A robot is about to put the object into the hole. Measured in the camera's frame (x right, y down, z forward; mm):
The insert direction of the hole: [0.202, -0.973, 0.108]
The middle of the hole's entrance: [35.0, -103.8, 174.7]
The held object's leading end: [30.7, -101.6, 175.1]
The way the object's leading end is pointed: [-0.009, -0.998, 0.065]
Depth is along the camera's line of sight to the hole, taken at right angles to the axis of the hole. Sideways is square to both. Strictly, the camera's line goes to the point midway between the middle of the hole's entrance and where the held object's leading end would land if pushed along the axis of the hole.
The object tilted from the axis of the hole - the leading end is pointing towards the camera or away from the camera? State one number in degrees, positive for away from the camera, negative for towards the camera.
-3
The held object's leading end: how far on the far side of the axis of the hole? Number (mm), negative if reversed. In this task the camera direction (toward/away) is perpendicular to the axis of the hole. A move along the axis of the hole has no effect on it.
0
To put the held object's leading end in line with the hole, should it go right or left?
right
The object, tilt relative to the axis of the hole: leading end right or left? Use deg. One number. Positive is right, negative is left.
-12
